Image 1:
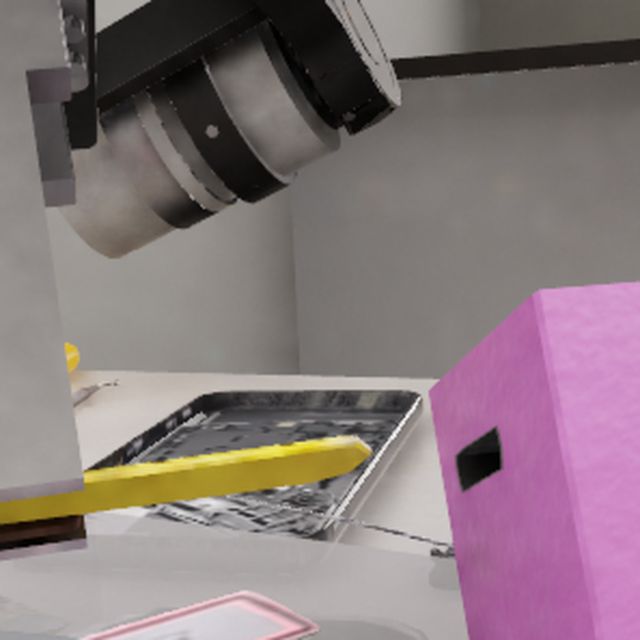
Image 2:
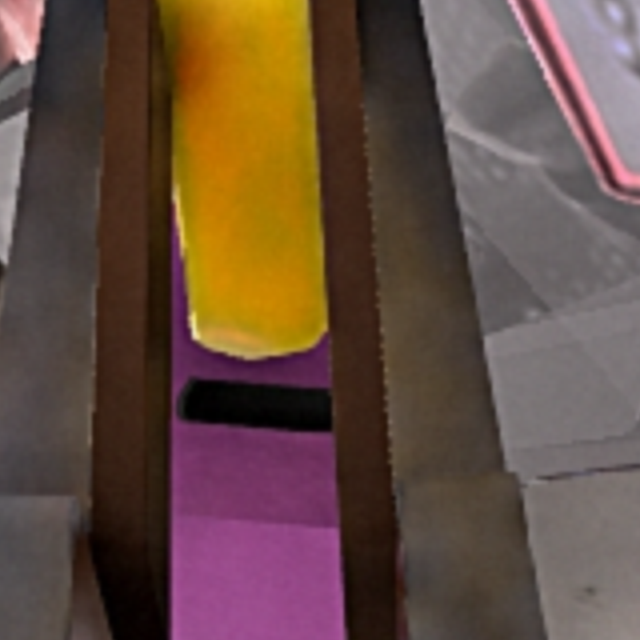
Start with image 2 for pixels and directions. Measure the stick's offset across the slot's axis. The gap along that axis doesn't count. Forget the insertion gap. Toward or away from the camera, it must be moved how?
Away from the camera
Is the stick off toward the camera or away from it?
toward
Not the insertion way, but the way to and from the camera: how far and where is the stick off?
2 mm too close to the camera
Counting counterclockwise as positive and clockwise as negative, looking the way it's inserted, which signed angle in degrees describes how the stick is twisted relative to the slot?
8°
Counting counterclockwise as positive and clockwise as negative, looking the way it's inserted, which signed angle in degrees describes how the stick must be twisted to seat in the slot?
-8°
